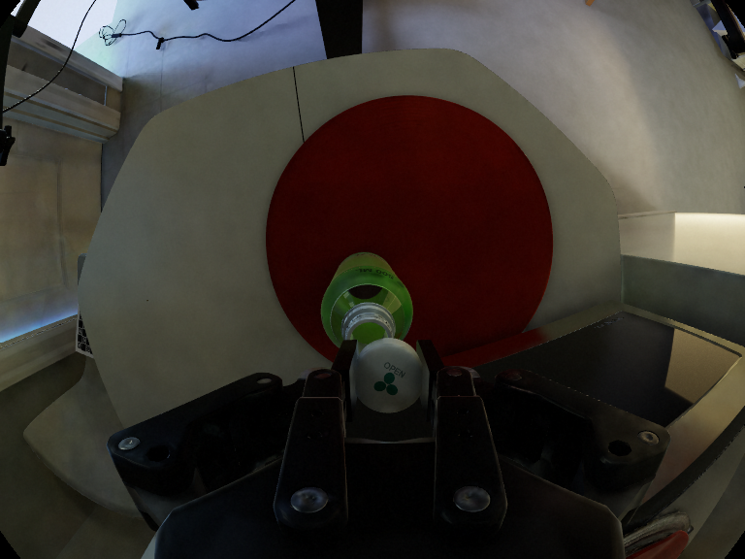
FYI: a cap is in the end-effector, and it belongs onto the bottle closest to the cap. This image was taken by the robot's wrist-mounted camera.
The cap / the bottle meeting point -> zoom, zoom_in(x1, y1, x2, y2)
zoom_in(310, 300, 450, 440)
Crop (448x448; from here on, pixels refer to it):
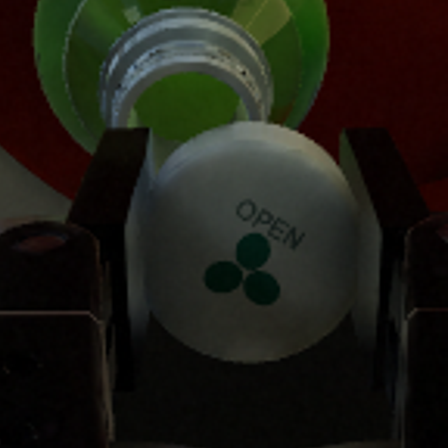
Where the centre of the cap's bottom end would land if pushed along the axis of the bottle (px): (235, 151)
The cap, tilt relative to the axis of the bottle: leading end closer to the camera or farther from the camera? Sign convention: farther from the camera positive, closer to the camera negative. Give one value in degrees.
+12
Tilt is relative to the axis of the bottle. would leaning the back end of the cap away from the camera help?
yes
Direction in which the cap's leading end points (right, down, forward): [0.05, 0.05, 1.00]
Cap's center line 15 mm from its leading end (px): (250, 252)
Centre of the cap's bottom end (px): (249, 223)
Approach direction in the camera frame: [-0.04, -0.16, 0.99]
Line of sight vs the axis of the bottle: 21°
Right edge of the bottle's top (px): (263, 120)
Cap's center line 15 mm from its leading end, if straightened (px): (259, 273)
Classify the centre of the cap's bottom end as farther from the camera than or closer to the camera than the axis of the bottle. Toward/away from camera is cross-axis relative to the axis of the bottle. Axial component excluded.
Farther
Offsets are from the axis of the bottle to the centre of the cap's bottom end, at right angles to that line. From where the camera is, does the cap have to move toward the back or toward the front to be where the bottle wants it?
front
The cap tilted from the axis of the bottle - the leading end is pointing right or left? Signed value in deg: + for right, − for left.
+3
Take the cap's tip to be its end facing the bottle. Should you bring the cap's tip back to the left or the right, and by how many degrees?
The left, 3°
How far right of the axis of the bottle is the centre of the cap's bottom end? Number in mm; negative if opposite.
+7.2
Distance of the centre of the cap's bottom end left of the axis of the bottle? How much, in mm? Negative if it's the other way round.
-7.2
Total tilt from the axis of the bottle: 13°
